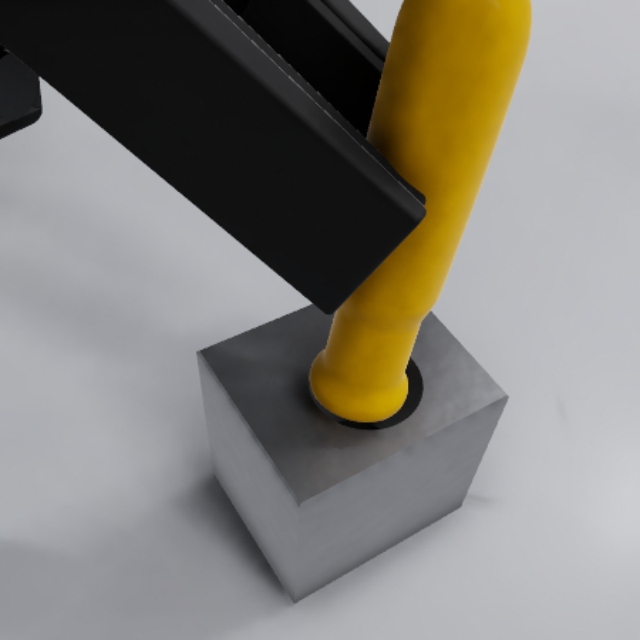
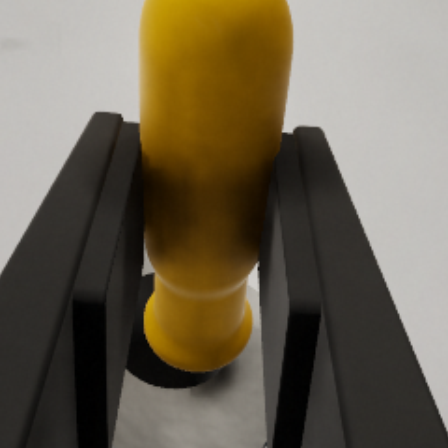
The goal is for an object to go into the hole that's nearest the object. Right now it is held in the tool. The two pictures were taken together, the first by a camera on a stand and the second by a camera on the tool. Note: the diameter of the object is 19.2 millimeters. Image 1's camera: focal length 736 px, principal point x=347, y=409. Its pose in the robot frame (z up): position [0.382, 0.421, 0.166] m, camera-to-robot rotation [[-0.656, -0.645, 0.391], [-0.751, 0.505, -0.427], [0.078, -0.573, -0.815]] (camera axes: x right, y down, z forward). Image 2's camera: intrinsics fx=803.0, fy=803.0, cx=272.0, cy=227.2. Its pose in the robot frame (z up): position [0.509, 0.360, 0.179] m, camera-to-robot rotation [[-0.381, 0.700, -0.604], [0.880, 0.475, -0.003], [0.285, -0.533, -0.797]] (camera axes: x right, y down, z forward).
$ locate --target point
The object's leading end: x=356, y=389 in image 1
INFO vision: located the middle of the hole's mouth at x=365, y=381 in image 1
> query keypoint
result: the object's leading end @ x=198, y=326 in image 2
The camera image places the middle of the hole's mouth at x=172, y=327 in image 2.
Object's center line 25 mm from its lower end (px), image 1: x=386, y=287
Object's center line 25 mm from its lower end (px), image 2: x=203, y=246
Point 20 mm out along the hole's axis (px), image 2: x=195, y=273
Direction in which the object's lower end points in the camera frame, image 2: [-0.11, 0.59, 0.80]
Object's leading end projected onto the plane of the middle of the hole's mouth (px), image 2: x=195, y=332
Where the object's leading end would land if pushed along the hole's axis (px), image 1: x=355, y=396

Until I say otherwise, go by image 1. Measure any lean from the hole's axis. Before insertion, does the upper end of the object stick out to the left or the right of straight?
right

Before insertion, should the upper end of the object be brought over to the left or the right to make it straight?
left

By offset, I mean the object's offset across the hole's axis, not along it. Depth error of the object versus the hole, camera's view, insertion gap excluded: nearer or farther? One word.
nearer

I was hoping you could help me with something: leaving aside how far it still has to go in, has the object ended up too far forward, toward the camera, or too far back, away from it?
forward

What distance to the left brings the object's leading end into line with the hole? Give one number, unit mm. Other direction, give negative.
-2

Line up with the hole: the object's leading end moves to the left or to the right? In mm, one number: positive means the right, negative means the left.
2

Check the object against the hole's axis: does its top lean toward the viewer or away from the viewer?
Away

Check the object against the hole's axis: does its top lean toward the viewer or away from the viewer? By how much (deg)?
9.2 degrees away
